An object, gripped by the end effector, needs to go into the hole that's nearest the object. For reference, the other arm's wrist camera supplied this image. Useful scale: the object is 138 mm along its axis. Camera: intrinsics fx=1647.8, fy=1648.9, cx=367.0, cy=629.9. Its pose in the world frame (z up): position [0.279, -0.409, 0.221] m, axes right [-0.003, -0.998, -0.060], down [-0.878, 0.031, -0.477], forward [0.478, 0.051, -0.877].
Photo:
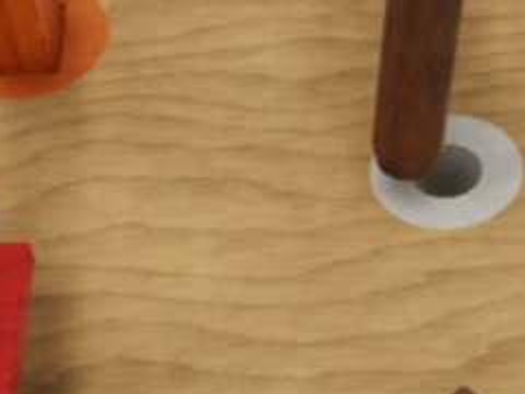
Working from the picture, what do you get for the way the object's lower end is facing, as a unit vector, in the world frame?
[-0.12, 0.14, -0.98]
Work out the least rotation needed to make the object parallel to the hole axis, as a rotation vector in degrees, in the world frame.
[-8, -7, 0]
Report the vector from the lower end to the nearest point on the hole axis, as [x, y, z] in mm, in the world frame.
[1.5, -6.4, 0.0]
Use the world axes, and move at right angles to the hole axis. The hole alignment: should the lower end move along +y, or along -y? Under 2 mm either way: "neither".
-y
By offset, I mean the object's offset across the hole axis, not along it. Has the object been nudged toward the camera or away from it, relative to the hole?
Toward it
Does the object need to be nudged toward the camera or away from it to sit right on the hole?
Away from it
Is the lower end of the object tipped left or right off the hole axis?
Left
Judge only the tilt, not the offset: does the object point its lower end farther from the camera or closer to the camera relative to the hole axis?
Closer
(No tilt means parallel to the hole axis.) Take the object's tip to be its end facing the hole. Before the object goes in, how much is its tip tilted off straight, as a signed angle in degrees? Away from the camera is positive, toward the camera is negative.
-7°
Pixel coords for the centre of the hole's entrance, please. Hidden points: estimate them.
(446,170)
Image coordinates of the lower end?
(404,163)
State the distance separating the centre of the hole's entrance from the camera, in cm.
26.8 cm
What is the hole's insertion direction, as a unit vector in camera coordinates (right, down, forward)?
[0.06, 0.48, 0.88]
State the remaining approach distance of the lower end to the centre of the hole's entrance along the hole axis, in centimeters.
0.3 cm
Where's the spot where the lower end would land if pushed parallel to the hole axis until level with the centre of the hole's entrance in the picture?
(405,179)
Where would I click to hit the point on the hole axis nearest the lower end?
(445,154)
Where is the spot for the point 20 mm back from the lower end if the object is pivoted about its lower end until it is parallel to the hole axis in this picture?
(399,62)
